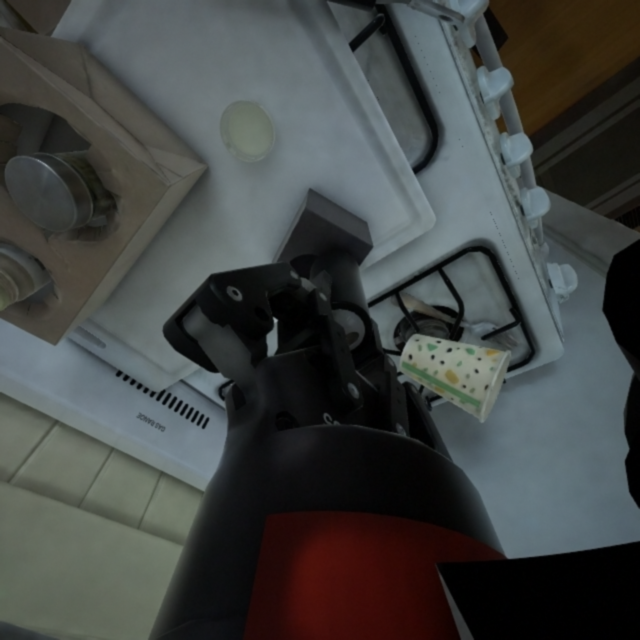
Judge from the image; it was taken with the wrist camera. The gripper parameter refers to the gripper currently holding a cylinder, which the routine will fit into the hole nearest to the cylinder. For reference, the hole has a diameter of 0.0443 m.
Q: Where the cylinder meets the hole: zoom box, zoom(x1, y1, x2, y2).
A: zoom(250, 180, 460, 390)
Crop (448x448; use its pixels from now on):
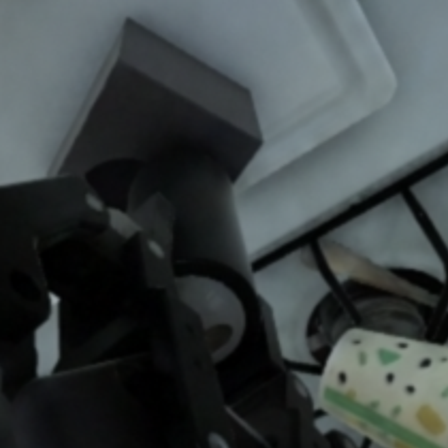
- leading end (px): (181,202)
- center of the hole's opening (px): (126,209)
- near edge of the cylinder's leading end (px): (185,149)
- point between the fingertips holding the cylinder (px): (190,267)
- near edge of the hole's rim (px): (128,158)
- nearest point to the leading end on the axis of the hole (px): (125,218)
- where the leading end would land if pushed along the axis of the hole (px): (181,193)
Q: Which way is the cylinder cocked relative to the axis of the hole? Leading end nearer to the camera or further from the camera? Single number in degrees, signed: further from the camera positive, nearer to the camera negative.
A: 8
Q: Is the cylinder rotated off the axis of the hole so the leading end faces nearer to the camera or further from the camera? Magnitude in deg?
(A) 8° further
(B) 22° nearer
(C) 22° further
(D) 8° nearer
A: A
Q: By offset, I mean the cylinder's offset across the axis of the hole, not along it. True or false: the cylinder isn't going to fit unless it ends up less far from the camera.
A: False
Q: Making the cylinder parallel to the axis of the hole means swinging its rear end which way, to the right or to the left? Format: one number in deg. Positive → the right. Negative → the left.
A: 0
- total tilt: 8°
